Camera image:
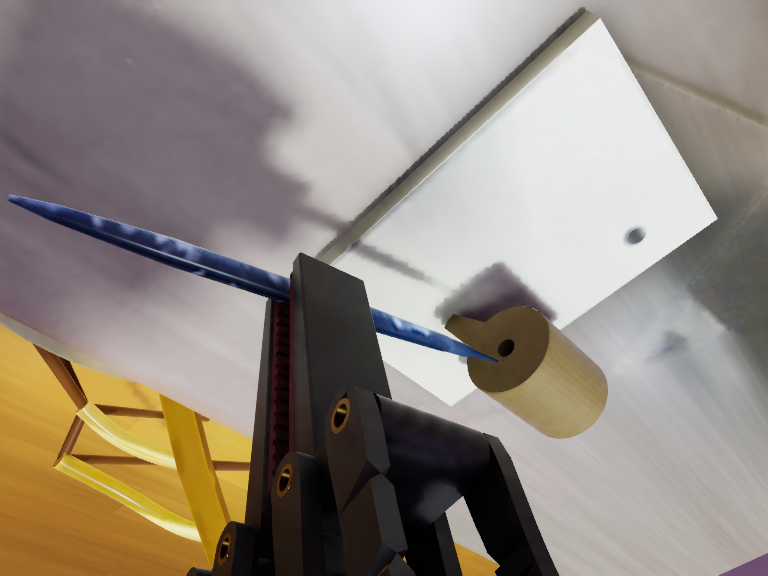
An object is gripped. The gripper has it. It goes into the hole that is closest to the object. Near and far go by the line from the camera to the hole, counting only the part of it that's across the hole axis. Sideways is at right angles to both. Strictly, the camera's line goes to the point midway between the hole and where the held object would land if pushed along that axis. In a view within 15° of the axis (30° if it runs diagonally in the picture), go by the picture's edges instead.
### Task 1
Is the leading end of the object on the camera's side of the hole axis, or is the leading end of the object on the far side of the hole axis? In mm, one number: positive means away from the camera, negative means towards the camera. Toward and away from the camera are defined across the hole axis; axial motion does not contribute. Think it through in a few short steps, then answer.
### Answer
Leading end at (497, 361), hole at (506, 348)
Gap along the axis ≈ 2.3 mm
Pushed straight in, it lands at (500, 364)
Its miss has a component of 6.1 px towards the camera
Scale that way ≈ 1.91 px/mm
Offset = 6.1 / 1.91 = 3.2 mm
Answer: -3.2
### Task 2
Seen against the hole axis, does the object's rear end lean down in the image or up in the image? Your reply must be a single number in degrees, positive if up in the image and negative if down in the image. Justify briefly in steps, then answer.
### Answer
Leading end at (497, 361)
50 mm back along its center line: (392, 326)
If it were straight, that would be at (411, 294)
The difference has a component of 37.1 px down in the image
At about 3.0 px/mm, that's 37.1 / 3.0 = 12.4 mm
Its rear end leans asin(12.4 / 50) = 14° that way, so its leading end points up in the image
Answer: -14
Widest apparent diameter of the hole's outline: 19 px
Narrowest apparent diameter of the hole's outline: 14 px
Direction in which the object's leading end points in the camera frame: [0.80, 0.30, 0.52]
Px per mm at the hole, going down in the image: 2.6
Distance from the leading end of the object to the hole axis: 6.8 mm
